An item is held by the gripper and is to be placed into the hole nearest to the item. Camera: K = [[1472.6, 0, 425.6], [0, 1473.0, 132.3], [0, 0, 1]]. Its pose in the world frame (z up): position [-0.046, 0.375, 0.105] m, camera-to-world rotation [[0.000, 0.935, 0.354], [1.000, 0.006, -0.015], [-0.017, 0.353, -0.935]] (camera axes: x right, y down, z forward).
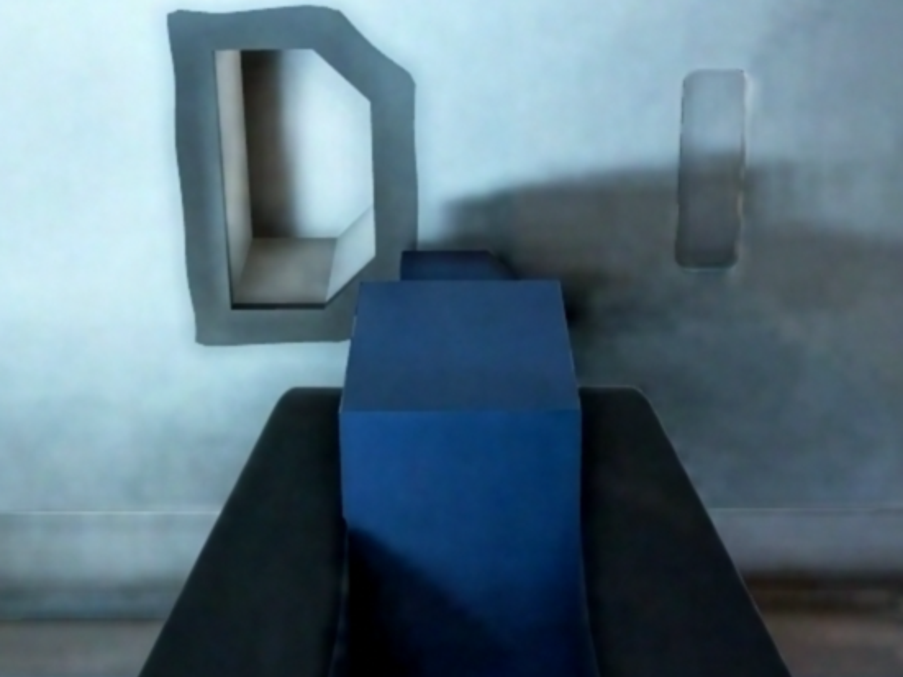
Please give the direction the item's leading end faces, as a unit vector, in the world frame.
[0.07, 0.00, -1.00]
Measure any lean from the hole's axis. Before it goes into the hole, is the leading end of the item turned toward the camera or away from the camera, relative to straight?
away
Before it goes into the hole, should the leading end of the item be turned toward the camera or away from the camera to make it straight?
toward
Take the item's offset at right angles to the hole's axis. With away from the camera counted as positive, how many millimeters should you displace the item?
-11 mm
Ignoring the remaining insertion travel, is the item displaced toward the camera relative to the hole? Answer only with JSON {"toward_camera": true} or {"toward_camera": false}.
{"toward_camera": false}
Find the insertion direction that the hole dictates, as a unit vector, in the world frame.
[0.00, 0.00, -1.00]
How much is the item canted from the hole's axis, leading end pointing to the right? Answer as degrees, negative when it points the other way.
1
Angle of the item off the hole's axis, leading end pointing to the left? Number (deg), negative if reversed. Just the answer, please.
-1
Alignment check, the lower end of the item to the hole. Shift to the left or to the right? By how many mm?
12 mm left
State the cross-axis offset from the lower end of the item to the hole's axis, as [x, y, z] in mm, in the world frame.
[-12.6, -10.8, 0.0]
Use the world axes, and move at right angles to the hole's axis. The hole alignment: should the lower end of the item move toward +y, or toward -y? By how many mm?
11 mm -y
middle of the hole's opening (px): (297, 184)
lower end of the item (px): (461, 364)
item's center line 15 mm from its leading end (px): (461, 479)
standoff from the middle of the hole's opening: 1 mm
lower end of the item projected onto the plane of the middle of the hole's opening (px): (461, 354)
